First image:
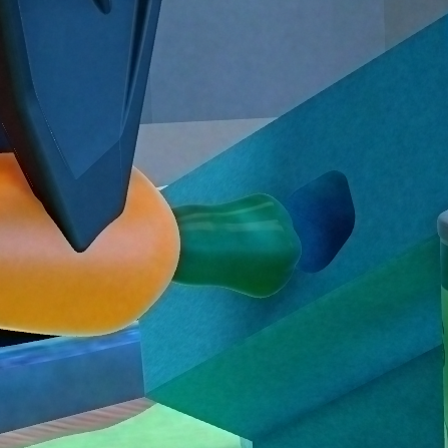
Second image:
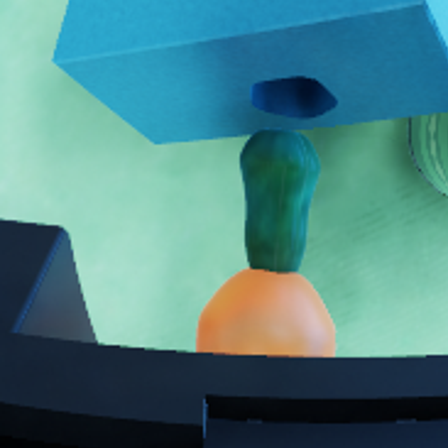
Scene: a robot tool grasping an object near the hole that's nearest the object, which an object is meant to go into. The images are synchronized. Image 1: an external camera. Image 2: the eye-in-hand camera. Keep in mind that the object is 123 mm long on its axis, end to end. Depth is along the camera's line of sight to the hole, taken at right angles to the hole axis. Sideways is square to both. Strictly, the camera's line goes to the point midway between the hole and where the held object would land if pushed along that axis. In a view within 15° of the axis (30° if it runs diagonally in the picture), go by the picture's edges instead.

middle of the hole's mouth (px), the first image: (316, 222)
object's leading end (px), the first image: (281, 247)
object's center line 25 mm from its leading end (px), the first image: (178, 243)
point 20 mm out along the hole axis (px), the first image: (238, 180)
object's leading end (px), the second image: (281, 130)
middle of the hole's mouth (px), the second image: (293, 98)
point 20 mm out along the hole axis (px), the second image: (286, 187)
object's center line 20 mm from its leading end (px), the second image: (274, 223)
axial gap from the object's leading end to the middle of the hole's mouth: 0.0047 m
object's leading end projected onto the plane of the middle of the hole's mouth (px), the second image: (282, 110)
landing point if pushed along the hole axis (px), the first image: (299, 256)
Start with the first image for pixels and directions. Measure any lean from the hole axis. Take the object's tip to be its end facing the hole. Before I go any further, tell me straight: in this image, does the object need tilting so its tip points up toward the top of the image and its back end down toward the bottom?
No
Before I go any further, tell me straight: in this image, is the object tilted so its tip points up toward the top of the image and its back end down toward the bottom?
Yes
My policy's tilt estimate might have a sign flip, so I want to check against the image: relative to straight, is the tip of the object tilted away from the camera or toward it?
The tip is tilted away from the camera.
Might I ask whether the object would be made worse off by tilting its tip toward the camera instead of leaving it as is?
No
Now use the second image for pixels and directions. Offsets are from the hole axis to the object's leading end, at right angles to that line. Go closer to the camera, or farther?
Closer.
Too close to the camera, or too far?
Too far.
